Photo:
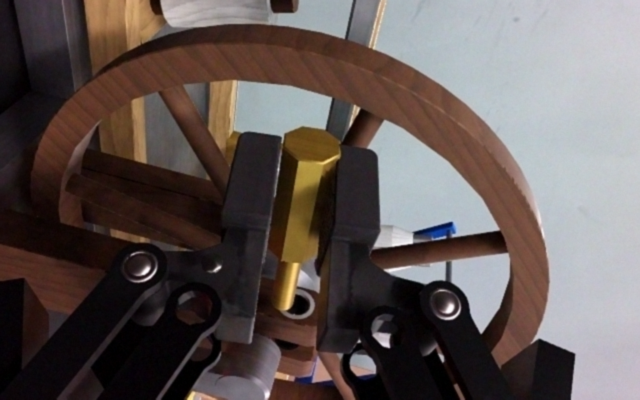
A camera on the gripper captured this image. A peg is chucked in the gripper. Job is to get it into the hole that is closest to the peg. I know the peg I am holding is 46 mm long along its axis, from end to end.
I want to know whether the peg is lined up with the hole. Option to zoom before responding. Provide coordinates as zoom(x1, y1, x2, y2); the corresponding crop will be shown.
zoom(200, 190, 360, 350)
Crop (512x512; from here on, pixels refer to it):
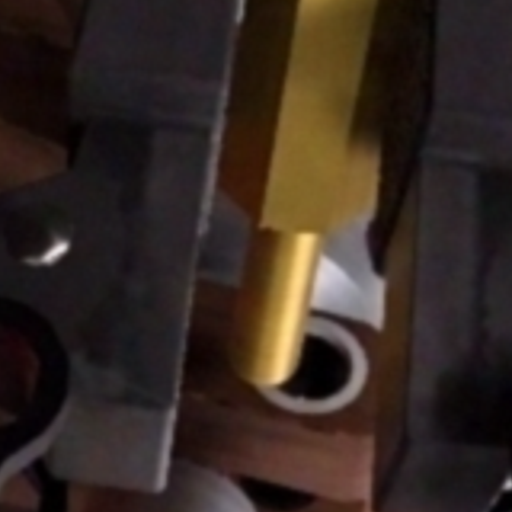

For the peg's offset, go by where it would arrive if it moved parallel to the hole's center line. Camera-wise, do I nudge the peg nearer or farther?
farther

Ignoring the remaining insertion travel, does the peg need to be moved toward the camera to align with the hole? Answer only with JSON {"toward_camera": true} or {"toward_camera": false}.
{"toward_camera": false}
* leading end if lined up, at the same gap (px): [311, 336]
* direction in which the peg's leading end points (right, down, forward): [-0.16, 0.73, 0.67]
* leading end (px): [262, 363]

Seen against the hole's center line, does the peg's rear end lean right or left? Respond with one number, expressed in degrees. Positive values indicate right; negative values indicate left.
+1
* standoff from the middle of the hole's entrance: 3.2 mm
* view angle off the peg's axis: 37°
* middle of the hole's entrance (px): [306, 364]
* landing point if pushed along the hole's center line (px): [257, 391]

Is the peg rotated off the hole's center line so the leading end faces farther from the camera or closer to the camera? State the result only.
farther

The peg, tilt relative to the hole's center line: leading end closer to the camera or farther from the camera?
farther
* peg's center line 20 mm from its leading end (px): [297, 175]
